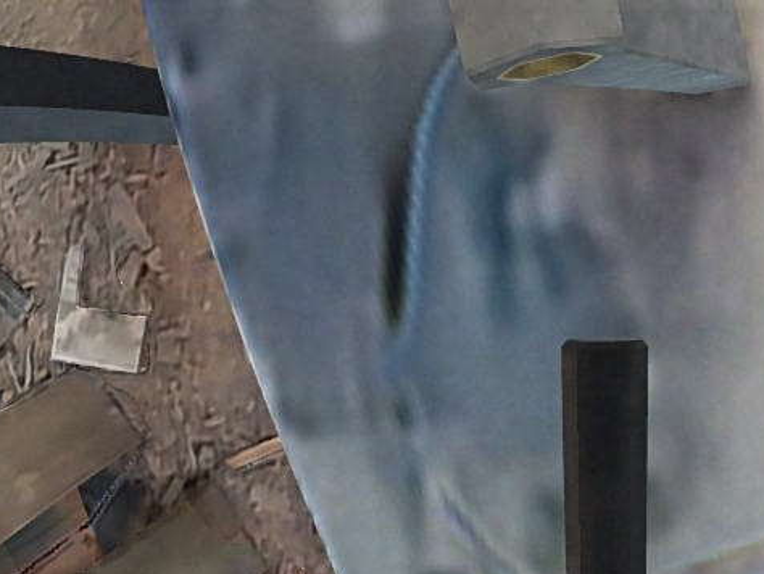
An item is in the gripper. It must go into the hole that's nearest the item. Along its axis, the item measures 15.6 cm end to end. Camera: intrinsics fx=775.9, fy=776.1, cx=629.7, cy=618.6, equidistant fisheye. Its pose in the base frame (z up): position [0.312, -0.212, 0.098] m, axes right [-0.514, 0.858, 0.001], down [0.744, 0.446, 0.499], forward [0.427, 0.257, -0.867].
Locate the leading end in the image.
(604, 338)

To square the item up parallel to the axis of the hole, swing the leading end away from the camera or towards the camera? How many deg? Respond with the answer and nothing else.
towards, 5.3 deg

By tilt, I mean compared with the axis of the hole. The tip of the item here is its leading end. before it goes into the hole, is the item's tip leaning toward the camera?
no

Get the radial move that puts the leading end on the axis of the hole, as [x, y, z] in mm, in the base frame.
[0.1, -0.1, -5.0]

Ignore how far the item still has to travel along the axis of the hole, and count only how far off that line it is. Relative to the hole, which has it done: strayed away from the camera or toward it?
toward

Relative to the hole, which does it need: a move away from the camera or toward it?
away

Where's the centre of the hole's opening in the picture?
(549, 66)

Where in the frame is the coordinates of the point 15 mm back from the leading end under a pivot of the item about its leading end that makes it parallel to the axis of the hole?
(637, 499)

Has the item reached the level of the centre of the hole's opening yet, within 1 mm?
no

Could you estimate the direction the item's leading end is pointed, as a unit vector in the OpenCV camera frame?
[0.00, -0.91, -0.41]

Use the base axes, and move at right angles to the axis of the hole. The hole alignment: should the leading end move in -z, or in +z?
-z

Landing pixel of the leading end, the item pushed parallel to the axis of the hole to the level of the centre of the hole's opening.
(544, 55)

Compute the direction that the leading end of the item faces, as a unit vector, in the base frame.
[-0.85, -0.51, -0.10]

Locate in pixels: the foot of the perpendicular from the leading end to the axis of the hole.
(605, 330)

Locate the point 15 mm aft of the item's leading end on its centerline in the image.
(605, 507)
